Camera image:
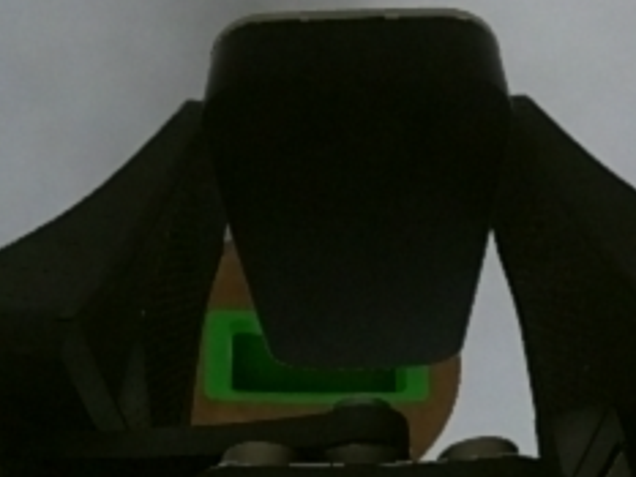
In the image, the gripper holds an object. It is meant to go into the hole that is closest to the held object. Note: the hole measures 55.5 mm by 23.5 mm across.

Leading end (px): (365, 341)
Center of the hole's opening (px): (317, 357)
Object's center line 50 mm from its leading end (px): (362, 249)
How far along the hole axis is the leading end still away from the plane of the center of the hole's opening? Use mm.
Unclear when looking along the axis: probably 13 to 36 mm. A look from the side would help.
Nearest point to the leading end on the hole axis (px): (323, 339)
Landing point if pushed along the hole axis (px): (354, 358)
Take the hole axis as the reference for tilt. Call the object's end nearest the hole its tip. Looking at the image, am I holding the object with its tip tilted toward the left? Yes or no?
No
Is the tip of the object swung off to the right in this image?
Yes.
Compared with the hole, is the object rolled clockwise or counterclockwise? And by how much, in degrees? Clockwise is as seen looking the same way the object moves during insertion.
Clockwise, 1 deg
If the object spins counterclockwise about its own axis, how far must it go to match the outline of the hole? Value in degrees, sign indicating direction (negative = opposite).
1
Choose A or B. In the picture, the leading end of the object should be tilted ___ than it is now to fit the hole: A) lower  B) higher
B
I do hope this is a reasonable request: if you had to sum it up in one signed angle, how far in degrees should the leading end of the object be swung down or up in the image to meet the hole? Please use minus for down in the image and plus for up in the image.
+12°
